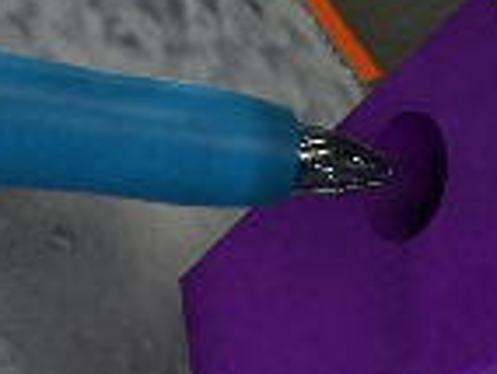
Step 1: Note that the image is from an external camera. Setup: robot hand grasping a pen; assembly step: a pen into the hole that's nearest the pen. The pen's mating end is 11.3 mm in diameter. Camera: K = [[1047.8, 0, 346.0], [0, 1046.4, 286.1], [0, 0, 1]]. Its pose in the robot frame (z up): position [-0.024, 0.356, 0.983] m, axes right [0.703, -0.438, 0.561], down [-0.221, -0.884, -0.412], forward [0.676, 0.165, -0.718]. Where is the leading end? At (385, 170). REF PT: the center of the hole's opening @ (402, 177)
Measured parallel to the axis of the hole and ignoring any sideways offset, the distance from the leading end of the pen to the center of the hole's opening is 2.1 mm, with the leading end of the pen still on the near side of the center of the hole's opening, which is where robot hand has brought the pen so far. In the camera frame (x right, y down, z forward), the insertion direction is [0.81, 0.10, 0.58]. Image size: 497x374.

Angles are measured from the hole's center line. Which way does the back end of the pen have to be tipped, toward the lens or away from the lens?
Toward the lens
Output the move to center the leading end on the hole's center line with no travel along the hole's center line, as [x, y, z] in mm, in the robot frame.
[-0.1, -0.4, 0.1]
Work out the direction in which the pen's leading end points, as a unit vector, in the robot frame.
[0.94, -0.34, 0.09]
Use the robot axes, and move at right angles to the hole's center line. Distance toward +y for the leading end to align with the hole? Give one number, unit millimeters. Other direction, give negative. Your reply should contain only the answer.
-0.4
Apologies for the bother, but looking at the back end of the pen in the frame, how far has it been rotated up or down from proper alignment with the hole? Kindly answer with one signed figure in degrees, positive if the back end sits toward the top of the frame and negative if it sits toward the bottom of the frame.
-3°
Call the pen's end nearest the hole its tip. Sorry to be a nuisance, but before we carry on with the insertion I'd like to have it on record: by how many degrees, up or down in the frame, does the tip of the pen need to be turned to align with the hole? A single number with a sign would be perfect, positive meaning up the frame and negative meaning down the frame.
-3°
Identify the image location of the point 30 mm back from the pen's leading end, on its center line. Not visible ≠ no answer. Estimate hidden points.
(91, 132)
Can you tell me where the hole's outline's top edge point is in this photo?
(416, 110)
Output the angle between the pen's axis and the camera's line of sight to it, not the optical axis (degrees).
58 degrees
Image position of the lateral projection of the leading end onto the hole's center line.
(386, 174)
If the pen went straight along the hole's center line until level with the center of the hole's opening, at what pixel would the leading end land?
(401, 174)
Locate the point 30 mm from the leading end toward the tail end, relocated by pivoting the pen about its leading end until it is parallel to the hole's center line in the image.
(102, 113)
